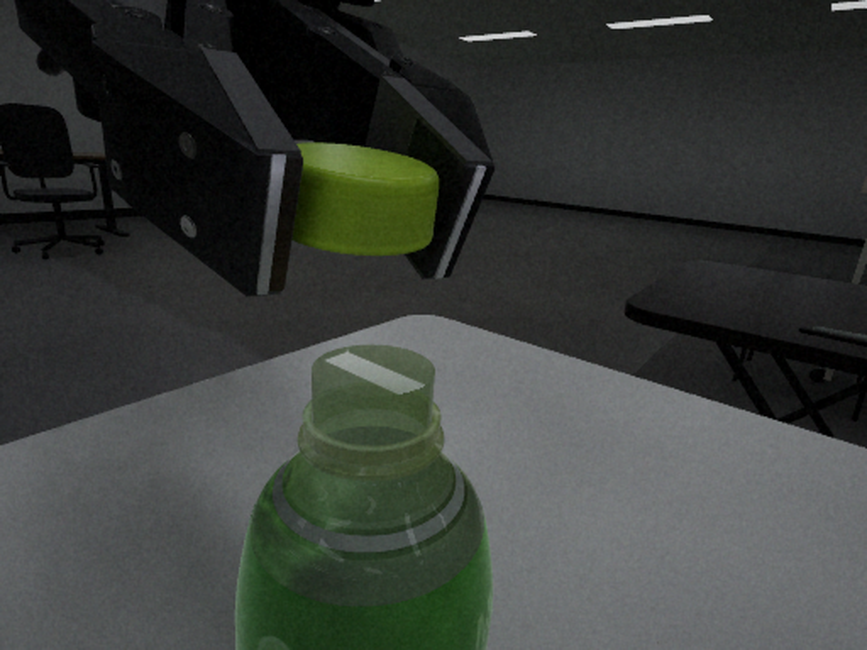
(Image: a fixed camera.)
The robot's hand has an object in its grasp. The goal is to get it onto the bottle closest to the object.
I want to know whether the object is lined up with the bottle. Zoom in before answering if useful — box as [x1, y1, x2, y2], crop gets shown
[160, 60, 570, 470]
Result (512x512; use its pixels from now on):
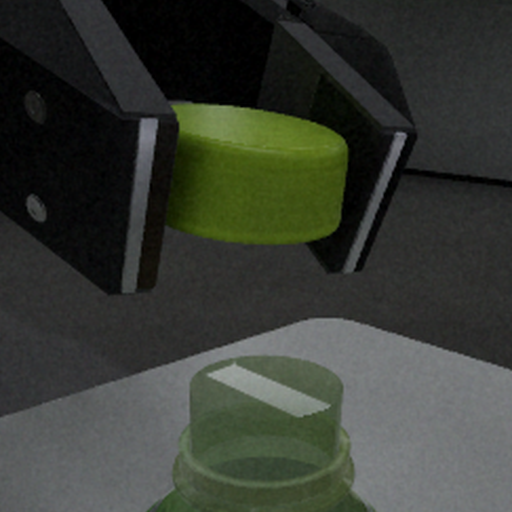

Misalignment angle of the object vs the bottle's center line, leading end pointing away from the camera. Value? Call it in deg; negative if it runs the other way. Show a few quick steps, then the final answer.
If it were straight, the object would be seen about 81° from end-on
It's seen about 72° from end-on
Its tail end leans 81 - 72 = 9° towards the camera, so its leading end points away from the camera
Final answer: 9

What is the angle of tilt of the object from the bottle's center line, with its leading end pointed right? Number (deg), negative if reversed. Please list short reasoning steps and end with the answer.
Leading end at (241, 207)
10 mm back along its center line: (247, 140)
If it were straight, that would be at (242, 138)
The difference has a component of 4.9 px right
At about 6.98 px/mm, that's 4.9 / 6.98 = 0.7 mm
Its tail end leans asin(0.7 / 10) = 4° that way, so its leading end points left
Final answer: -4

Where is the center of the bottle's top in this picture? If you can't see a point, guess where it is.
(267, 383)

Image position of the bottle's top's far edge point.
(266, 354)

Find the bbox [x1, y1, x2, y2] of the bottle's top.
[189, 355, 343, 419]

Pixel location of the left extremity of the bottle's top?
(188, 382)

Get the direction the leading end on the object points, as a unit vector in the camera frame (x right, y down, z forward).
[-0.15, 0.87, 0.46]

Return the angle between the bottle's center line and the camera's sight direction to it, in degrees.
65 degrees

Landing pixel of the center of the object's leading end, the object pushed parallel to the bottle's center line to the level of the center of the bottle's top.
(239, 384)
